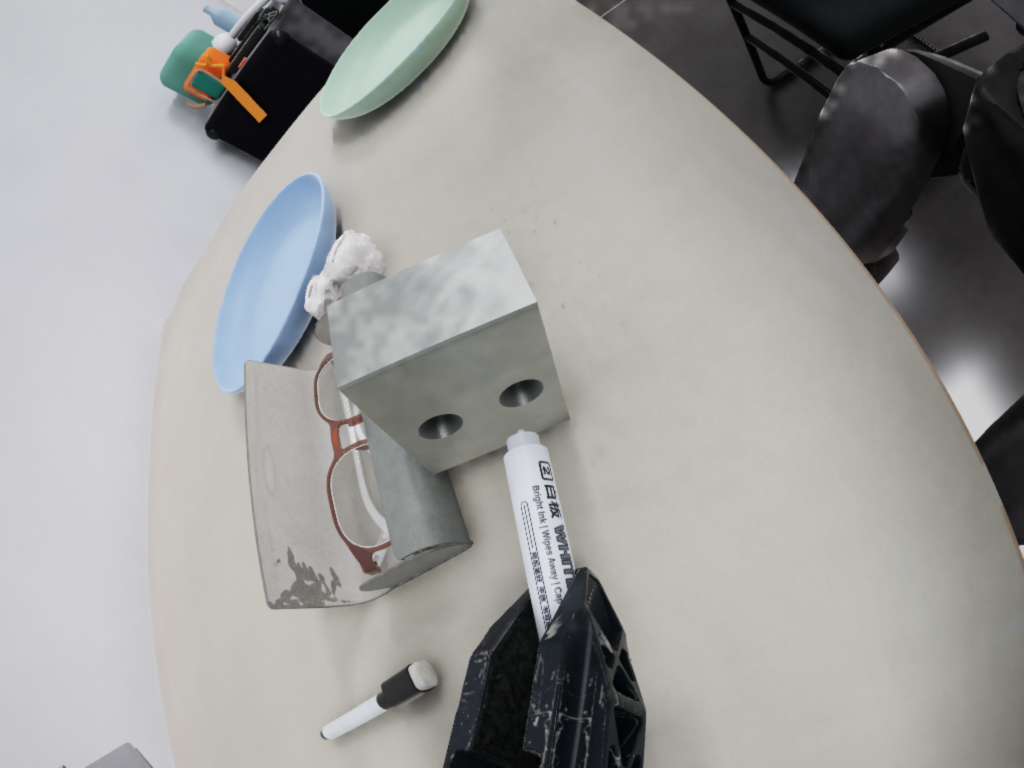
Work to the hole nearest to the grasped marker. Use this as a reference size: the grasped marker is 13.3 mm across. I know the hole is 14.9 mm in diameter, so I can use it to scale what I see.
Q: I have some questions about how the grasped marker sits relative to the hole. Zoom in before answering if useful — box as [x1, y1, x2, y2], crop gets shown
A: [330, 370, 630, 670]
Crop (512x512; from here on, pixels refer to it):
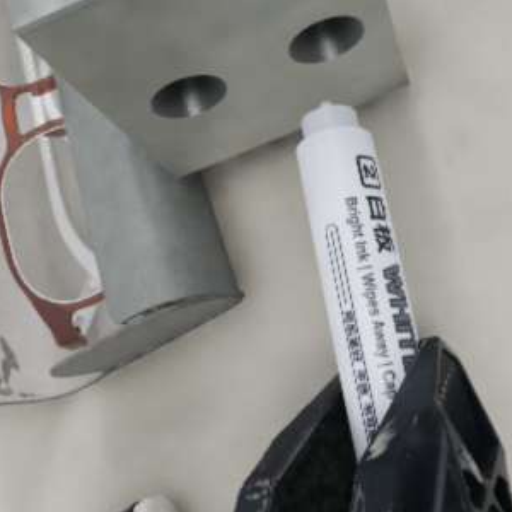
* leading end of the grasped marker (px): (325, 102)
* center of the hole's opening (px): (326, 40)
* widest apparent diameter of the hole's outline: 80 px
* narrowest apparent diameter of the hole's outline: 40 px
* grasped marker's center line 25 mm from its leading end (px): (352, 233)
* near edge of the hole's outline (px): (319, 21)
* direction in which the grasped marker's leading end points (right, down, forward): [-0.18, -0.84, 0.52]
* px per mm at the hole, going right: 5.4
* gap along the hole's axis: 11.5 mm
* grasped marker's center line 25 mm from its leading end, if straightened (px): (373, 227)
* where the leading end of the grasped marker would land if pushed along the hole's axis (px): (304, 49)
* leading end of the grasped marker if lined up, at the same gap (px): (347, 92)
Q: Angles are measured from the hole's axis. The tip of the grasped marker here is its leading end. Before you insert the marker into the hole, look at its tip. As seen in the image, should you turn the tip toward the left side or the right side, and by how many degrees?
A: The left side, 8 degrees
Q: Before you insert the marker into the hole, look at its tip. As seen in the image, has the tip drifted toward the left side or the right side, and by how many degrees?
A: The right side, 8 degrees
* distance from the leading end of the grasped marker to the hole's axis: 4.4 mm
